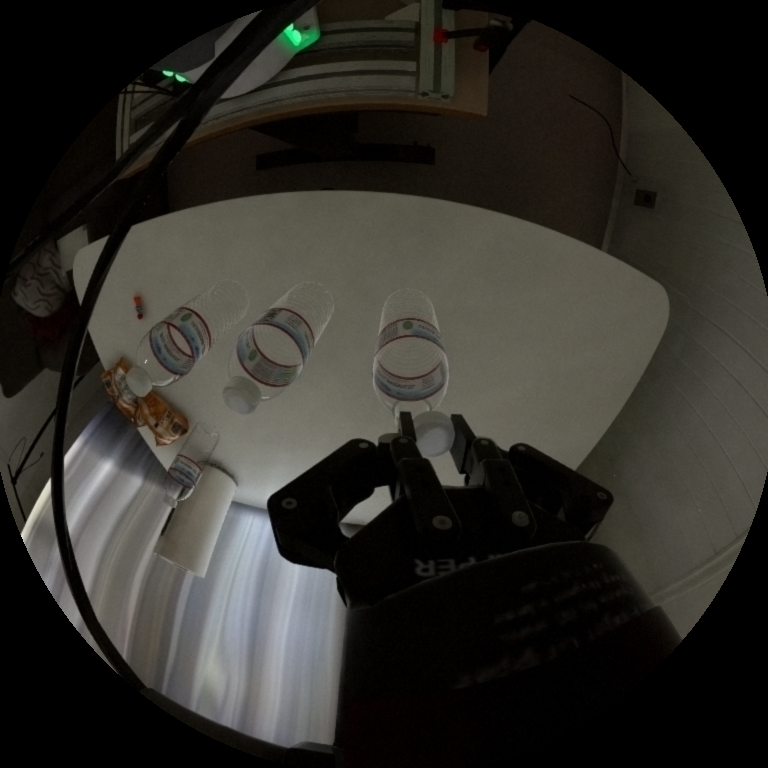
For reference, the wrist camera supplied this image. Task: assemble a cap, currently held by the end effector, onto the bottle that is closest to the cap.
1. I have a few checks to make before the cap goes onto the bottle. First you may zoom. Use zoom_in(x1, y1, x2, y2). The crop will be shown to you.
zoom_in(370, 370, 490, 490)
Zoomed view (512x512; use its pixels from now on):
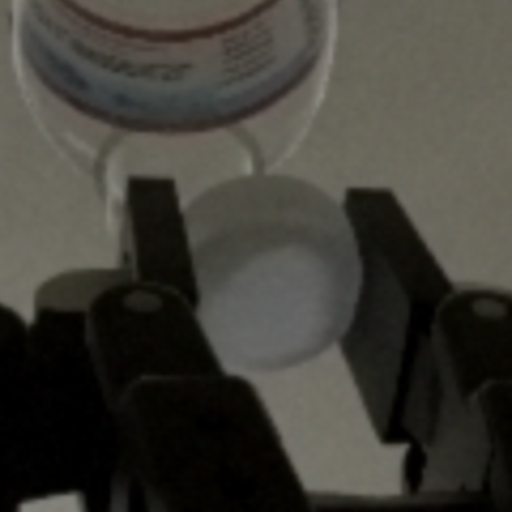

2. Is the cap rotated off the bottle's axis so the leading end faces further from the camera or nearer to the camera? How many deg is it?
further, 12°

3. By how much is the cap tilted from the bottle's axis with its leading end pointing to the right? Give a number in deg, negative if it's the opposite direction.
-3

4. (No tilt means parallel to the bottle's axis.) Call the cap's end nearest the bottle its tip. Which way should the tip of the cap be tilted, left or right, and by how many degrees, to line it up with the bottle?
Right, 3 degrees

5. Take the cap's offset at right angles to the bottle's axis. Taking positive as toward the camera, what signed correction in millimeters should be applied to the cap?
-2.5 mm

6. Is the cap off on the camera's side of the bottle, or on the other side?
the camera's side

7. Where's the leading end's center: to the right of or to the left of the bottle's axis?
right

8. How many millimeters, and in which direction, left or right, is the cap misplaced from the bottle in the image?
11.1 mm, right

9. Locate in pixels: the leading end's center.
(257, 255)

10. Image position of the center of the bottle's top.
(180, 219)

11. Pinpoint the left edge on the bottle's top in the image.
(107, 225)

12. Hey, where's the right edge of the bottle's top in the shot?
(254, 214)

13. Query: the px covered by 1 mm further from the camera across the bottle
4.5

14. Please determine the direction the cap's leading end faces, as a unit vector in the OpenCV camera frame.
[0.03, -0.43, 0.90]

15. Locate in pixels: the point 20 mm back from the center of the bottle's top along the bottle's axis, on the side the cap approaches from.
(184, 319)

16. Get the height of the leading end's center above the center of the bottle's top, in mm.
10.8 mm

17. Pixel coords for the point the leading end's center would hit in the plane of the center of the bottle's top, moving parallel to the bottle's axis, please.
(252, 203)

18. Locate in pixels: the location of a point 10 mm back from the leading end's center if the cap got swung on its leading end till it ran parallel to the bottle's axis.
(262, 307)
